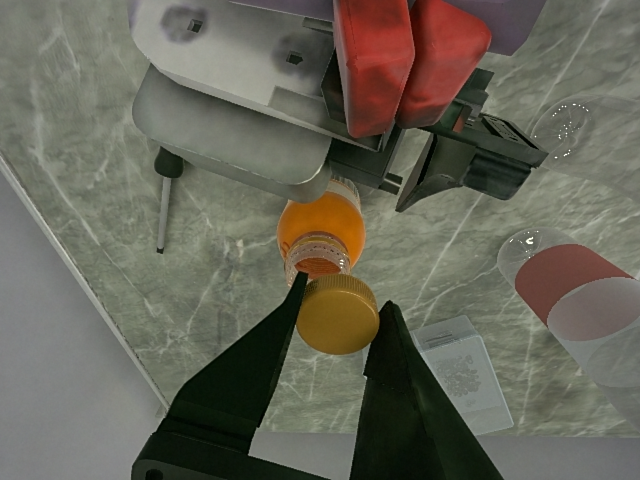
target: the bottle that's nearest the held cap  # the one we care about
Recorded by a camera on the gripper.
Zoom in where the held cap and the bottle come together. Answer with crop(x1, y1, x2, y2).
crop(240, 220, 440, 420)
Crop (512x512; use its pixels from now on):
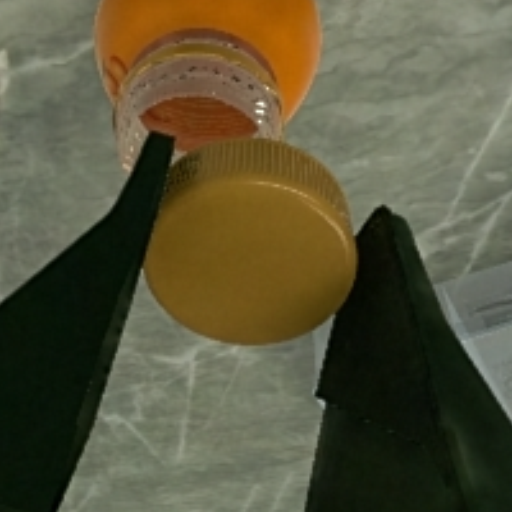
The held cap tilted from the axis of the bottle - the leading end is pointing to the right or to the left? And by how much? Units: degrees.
1° right
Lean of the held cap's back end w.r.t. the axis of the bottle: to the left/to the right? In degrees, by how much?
1° left
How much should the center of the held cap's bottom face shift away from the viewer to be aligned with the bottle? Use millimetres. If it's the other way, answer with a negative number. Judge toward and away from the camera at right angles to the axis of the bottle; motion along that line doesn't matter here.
-2.1
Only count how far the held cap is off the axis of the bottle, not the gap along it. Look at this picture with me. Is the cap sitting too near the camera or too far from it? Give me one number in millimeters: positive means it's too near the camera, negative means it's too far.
-2.1 mm
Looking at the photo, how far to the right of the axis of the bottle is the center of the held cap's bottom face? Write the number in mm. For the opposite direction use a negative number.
11.9
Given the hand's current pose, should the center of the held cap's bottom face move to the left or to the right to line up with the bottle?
Left
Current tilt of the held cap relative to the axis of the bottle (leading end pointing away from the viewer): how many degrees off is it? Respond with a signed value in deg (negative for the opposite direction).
7
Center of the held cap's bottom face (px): [248, 224]
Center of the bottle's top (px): [195, 155]
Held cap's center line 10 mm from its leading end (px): [247, 258]
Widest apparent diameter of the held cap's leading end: 203 px
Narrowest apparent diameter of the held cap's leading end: 165 px
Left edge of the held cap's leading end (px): [147, 217]
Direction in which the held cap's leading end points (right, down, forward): [0.07, -0.40, 0.91]
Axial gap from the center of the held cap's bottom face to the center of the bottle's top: 18.2 mm
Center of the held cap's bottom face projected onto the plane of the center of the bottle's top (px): [248, 165]
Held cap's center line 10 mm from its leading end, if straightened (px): [248, 262]
